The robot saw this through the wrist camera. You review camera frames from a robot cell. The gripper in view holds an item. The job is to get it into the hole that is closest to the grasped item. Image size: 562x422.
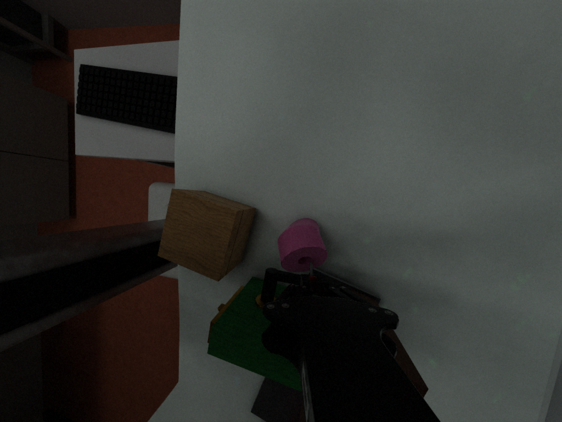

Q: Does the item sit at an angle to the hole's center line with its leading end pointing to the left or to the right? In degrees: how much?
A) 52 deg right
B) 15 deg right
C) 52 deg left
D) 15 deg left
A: B
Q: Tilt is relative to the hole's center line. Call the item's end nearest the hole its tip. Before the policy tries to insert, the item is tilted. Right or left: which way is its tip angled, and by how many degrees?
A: Right, 15 degrees
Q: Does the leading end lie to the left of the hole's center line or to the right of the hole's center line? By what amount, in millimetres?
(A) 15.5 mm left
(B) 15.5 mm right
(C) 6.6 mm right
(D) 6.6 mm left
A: C
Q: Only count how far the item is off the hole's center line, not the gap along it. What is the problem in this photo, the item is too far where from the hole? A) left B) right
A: B
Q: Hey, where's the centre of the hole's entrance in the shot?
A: (304, 260)
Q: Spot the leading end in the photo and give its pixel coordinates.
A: (310, 261)
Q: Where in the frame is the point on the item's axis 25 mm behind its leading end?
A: (311, 284)
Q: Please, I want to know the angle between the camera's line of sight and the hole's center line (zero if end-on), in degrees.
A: 62 deg
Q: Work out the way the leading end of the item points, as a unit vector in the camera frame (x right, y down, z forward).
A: [0.05, -0.86, 0.50]
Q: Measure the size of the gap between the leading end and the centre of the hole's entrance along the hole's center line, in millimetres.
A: 2.6 mm
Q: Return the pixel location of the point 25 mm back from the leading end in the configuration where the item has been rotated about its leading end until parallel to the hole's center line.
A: (317, 282)
